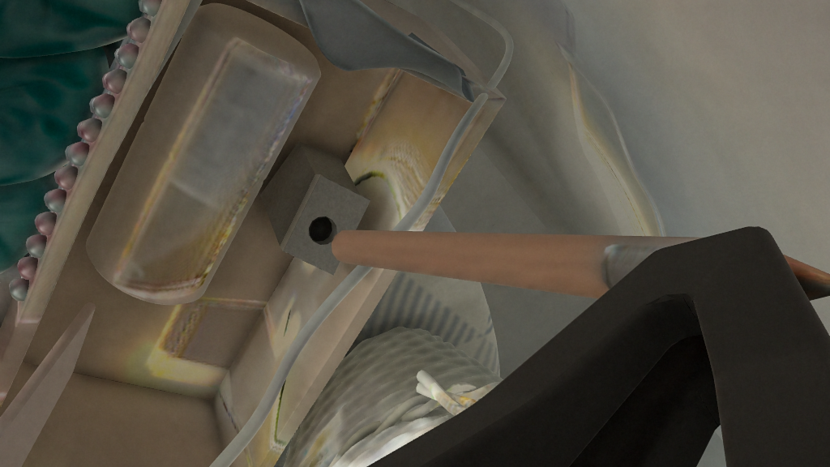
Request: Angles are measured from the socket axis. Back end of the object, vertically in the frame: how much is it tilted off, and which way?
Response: 2.9°, up
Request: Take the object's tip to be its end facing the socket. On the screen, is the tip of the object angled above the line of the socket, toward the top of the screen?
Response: No
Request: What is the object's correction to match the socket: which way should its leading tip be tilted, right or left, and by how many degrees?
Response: Right, 9.9 degrees
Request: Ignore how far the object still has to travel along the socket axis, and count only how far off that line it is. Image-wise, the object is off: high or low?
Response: High
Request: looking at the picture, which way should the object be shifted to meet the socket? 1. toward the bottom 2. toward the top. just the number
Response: 1
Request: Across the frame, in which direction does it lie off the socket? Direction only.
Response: left
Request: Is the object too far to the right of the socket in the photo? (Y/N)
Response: N
